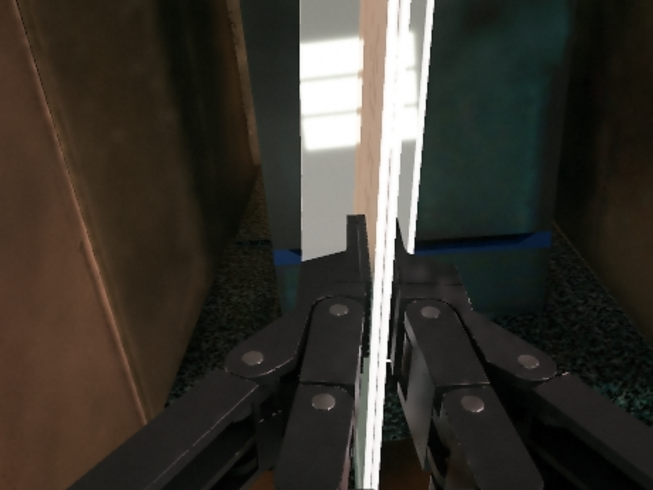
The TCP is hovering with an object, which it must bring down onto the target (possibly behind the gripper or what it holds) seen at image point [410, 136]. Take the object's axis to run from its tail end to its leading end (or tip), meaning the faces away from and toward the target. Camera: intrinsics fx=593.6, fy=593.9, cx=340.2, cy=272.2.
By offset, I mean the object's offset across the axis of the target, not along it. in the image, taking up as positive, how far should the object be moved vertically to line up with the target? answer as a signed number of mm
-24.2 mm

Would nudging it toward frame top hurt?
Yes

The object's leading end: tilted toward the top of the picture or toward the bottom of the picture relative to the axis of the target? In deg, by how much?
2° down

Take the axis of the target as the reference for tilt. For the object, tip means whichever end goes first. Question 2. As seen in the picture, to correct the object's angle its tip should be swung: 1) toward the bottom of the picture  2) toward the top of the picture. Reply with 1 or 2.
2

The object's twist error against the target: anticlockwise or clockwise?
The twist error is clockwise.

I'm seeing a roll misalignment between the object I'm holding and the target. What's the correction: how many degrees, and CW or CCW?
5° CCW

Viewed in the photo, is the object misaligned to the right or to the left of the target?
Left

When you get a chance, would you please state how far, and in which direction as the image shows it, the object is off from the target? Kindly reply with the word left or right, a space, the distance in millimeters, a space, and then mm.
left 27.7 mm

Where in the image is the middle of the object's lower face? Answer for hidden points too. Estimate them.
(361, 132)

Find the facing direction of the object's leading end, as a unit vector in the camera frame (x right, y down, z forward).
[0.01, -0.45, 0.90]

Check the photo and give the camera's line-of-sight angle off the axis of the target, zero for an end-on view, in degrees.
17

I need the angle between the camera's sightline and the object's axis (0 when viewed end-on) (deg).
13

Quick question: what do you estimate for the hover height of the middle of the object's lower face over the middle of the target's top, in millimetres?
80.3

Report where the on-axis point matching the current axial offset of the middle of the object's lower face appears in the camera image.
(431, 193)

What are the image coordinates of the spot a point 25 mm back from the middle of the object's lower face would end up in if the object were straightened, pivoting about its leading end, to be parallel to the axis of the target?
(364, 152)

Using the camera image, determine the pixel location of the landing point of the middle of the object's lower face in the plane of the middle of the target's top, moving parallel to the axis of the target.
(356, 87)
